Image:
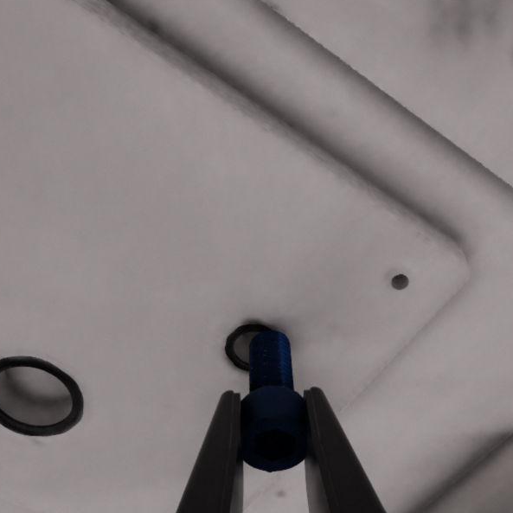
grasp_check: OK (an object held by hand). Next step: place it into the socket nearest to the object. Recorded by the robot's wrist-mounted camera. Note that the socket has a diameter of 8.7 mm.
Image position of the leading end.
(269, 345)

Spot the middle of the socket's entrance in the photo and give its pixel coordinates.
(255, 349)

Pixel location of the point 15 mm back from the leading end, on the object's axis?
(271, 393)

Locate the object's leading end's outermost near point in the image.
(271, 328)

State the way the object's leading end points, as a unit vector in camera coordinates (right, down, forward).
[-0.07, -0.56, 0.82]

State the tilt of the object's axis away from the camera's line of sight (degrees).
36°

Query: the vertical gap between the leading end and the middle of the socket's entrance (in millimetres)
1.8 mm

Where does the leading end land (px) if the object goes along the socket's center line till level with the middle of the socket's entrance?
(270, 340)

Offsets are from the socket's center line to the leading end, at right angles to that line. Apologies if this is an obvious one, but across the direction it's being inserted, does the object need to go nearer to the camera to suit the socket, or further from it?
further

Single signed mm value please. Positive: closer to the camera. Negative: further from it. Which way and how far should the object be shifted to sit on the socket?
-2.6

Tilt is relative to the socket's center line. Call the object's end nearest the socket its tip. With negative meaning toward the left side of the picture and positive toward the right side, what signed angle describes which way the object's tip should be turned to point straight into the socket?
+4°

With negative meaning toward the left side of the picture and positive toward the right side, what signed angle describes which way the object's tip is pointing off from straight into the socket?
-4°

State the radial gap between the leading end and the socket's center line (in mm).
3.8 mm
